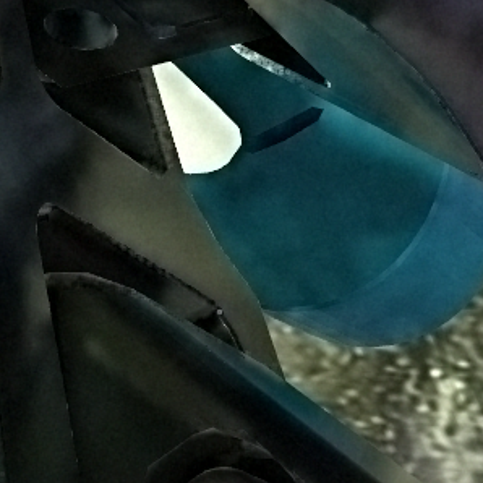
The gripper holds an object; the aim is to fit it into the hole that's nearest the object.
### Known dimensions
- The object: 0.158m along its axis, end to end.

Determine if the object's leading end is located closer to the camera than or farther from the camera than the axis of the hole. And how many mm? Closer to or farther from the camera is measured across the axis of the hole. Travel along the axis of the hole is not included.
2.8 mm farther
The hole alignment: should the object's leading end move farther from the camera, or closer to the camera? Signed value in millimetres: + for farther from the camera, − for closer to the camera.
-2.8
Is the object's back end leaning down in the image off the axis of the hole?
No
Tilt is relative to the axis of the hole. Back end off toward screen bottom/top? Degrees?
Toward screen top, 7°
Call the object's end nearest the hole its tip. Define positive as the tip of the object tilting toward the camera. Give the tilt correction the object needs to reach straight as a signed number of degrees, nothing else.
-13
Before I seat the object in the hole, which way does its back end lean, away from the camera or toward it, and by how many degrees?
Away from the camera, by 13 degrees.
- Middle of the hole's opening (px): (283, 131)
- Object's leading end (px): (219, 164)
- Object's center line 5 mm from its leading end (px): (199, 146)
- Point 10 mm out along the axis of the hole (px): (252, 109)
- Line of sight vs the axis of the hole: 30 deg
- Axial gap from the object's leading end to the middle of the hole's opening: 5.7 mm
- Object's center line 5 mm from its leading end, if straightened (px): (202, 153)
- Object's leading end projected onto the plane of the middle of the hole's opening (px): (237, 175)
